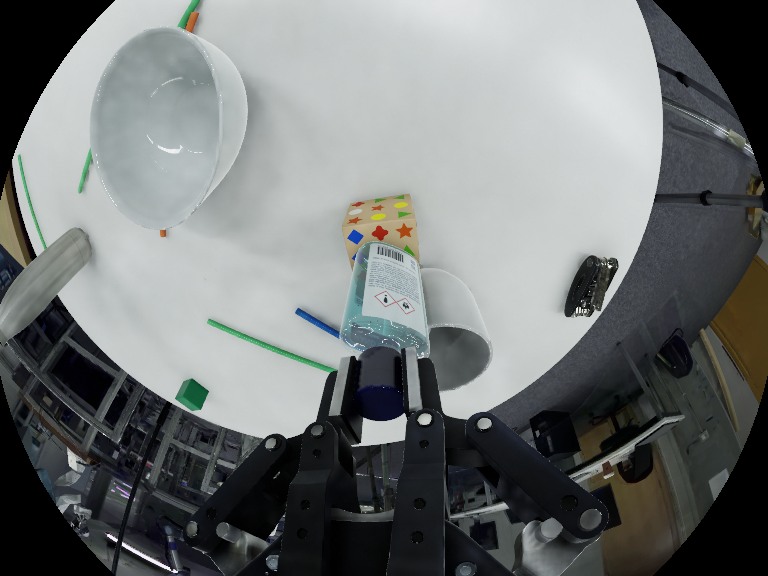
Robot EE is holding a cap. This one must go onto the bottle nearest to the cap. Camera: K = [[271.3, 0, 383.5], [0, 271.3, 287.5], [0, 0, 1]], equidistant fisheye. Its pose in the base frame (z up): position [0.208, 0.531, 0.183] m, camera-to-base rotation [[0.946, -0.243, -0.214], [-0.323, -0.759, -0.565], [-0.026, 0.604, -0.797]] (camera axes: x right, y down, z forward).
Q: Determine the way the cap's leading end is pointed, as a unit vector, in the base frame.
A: [-0.08, -0.17, -0.98]
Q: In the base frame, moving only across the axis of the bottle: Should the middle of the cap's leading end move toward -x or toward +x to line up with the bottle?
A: +x
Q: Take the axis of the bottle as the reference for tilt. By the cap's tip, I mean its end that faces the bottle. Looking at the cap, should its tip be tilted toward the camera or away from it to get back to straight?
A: toward
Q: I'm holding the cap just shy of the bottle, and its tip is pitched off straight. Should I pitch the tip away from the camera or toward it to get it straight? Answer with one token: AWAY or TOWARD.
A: TOWARD
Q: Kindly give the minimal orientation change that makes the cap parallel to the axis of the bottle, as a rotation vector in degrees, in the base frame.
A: [10, -5, 0]
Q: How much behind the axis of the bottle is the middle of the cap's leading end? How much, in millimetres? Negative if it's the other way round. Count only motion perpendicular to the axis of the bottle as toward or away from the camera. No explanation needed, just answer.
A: 0
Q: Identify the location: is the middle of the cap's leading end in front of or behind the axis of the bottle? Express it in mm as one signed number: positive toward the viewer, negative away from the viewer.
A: 0
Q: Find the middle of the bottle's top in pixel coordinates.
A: x=385, y=354
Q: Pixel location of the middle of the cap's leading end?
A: x=381, y=364
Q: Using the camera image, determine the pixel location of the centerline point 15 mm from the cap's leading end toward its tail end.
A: x=380, y=386
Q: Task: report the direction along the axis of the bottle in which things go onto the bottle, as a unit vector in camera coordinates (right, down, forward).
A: [0.03, -0.60, 0.80]
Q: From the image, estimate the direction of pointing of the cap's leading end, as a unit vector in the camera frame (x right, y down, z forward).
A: [0.01, -0.44, 0.90]
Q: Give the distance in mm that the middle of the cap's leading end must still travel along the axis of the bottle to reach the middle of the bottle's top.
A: 6 mm
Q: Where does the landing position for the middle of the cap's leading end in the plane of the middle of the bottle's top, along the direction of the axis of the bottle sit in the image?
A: x=381, y=354
